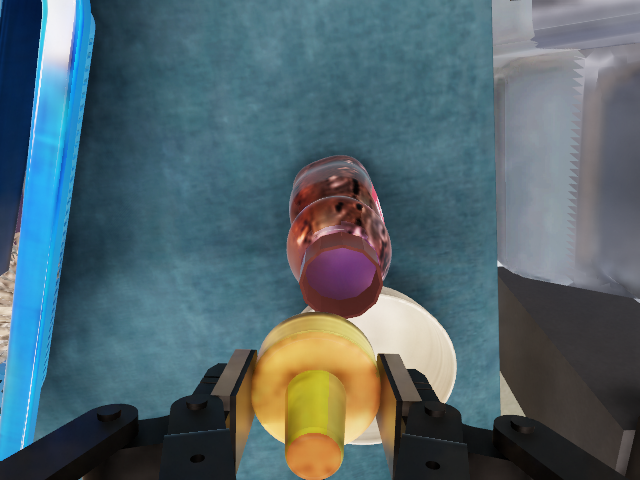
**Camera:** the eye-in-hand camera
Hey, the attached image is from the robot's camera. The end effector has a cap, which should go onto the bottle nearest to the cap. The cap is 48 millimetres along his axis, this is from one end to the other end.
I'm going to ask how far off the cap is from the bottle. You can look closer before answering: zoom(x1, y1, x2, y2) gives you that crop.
zoom(180, 130, 530, 480)
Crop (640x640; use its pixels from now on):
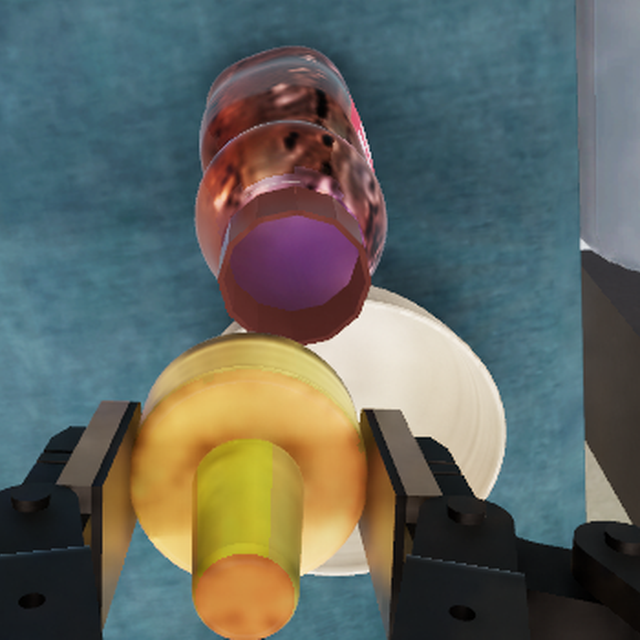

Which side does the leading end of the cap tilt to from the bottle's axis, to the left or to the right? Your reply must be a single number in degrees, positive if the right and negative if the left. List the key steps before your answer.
Leading end at [249, 430]
30 mm back along its center line: [247, 522]
If it were straight, that would be at [246, 547]
The difference has a component of 1.5 px to the right
At about 6.4 px/mm, that's 1.5 / 6.4 = 0.2 mm
Its back end leans asin(0.2 / 30) = 0° that way
=> 0

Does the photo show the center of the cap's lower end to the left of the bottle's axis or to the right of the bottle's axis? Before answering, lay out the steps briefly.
Leading end at [249, 430], bottle at [294, 281]
Gap along the axis ≈ 39.7 mm
Pushed straight on, it lands at [252, 325]
Its miss has a component of 43.2 px to the left
Scale that way ≈ 4.32 px/mm
Offset = 43.2 / 4.32 = 10.0 mm
=> Left

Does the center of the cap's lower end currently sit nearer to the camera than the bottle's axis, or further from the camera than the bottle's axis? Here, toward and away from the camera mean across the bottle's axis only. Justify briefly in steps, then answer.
Leading end at [249, 430], bottle at [294, 281]
Gap along the axis ≈ 39.7 mm
Pushed straight on, it lands at [252, 325]
Its miss has a component of 44.0 px further from the camera
Scale that way ≈ 3.84 px/mm
Offset = 44.0 / 3.84 = 11.5 mm
=> Further

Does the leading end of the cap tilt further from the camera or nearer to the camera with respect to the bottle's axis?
Further

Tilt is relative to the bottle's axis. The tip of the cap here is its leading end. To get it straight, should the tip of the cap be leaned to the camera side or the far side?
Lean it 9° to the camera side.
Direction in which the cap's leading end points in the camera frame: [0.01, -0.21, 0.98]
